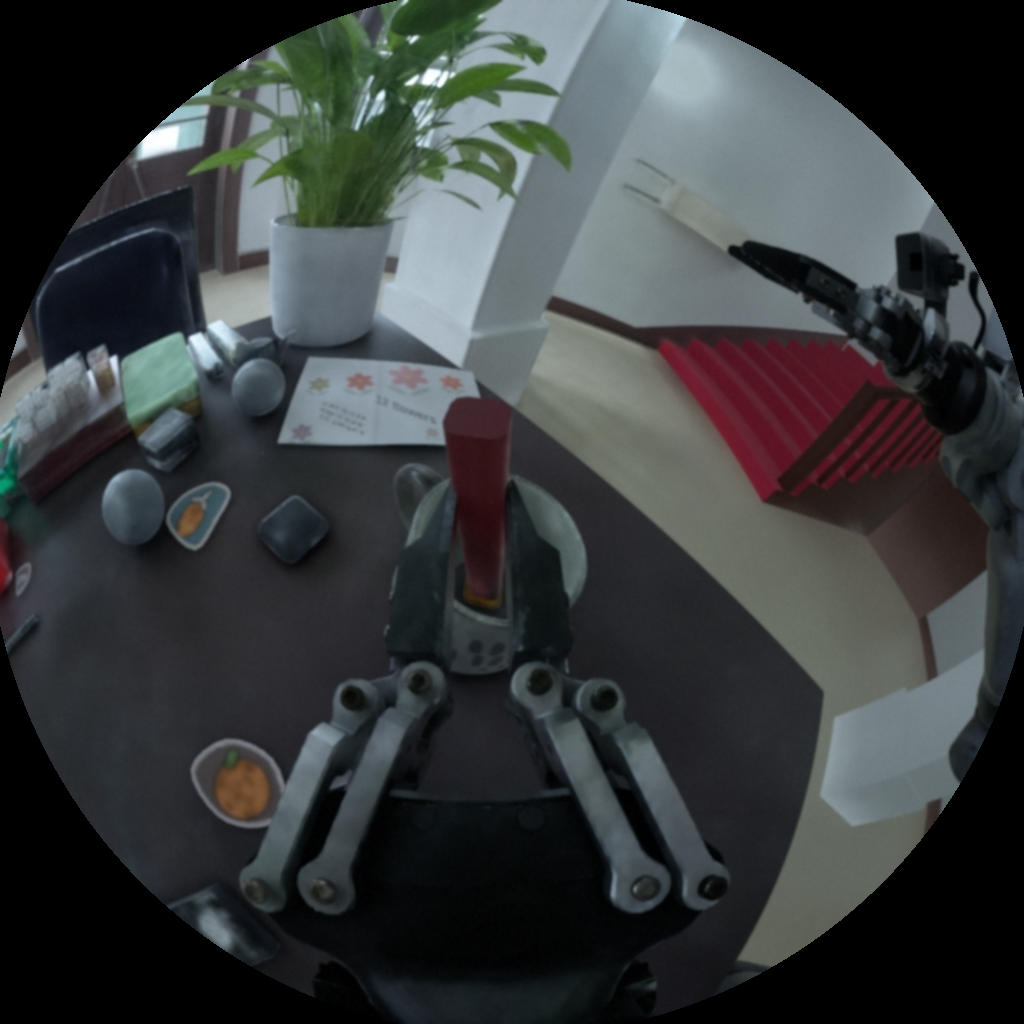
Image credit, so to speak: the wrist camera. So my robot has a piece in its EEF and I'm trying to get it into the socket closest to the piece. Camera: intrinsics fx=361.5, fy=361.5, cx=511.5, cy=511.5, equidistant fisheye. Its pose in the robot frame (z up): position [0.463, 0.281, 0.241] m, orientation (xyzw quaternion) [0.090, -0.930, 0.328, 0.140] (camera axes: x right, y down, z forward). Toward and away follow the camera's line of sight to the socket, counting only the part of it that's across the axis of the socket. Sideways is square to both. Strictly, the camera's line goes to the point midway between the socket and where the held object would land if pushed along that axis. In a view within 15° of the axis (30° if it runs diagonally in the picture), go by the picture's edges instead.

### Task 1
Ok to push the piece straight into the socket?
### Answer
Not yet. Swing the piece's back end 11.4° to the right and 12.9° away from the viewer, pivoting on its leading end. Twist it 4.6° anticlockwise, as seen from its back end. Move the piece 7.5 mm away from the viewer. Then slide it straight in.
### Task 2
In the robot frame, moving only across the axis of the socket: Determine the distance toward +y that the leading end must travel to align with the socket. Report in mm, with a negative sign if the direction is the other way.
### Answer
-6.9
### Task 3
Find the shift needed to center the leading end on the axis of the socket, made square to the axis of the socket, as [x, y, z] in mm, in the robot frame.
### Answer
[-2.9, -6.9, 0.0]
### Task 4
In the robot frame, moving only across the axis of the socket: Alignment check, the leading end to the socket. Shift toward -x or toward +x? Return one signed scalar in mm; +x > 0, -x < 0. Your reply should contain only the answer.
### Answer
-2.9
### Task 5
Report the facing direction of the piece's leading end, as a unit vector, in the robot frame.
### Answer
[-0.27, -0.13, -0.96]
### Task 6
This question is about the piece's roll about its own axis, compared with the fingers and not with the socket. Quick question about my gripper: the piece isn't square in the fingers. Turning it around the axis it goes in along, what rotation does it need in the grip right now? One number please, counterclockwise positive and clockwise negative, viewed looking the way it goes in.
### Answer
11.8°
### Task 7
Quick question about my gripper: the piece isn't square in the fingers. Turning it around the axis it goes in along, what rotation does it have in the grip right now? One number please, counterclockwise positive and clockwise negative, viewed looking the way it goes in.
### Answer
-11.8°
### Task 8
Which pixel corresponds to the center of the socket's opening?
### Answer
(483, 590)
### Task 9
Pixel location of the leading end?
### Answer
(485, 586)
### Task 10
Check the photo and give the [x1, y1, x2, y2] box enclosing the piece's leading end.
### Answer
[469, 573, 501, 600]
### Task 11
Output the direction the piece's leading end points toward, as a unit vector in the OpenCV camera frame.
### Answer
[-0.05, 0.53, 0.85]
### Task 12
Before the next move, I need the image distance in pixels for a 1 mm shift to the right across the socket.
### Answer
1.7
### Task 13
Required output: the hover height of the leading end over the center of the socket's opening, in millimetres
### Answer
18.4 mm
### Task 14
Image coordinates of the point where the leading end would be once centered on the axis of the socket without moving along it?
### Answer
(492, 576)
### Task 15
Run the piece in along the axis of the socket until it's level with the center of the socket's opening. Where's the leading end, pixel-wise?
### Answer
(477, 599)
